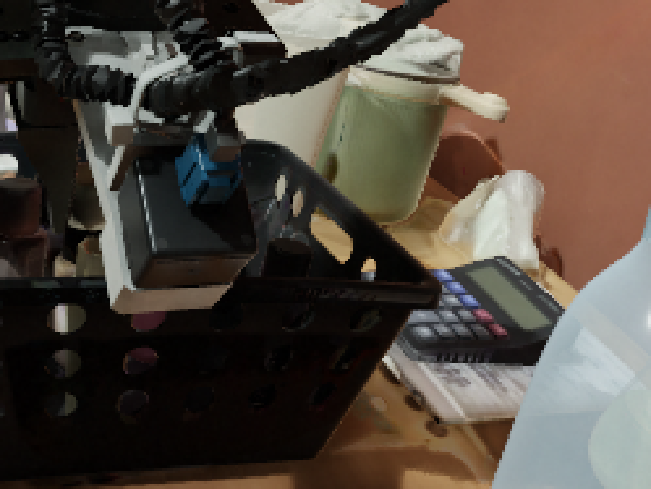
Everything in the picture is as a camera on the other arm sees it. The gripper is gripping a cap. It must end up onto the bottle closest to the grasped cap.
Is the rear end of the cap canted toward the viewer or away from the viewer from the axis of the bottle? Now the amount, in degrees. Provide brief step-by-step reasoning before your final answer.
If it were straight, the cap would be seen about 68° from end-on
It's seen about 65° from end-on
Its rear end leans 68 - 65 = 3° toward the viewer, so its lower end points away from the viewer
=> 3° toward
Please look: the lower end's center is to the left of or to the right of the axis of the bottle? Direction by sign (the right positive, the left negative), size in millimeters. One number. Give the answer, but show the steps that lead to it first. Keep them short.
Lower end at (94, 217), bottle at (105, 246)
Gap along the axis ≈ 12.6 mm
Pushed straight on, it lands at (92, 244)
Its miss has a component of 13.3 px to the left
Scale that way ≈ 2.41 px/mm
Offset = 13.3 / 2.41 = 5.5 mm
=> -5.5
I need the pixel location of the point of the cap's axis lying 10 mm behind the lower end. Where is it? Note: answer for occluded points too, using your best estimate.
(95, 195)
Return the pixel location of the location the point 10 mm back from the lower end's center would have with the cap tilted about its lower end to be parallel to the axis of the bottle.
(96, 194)
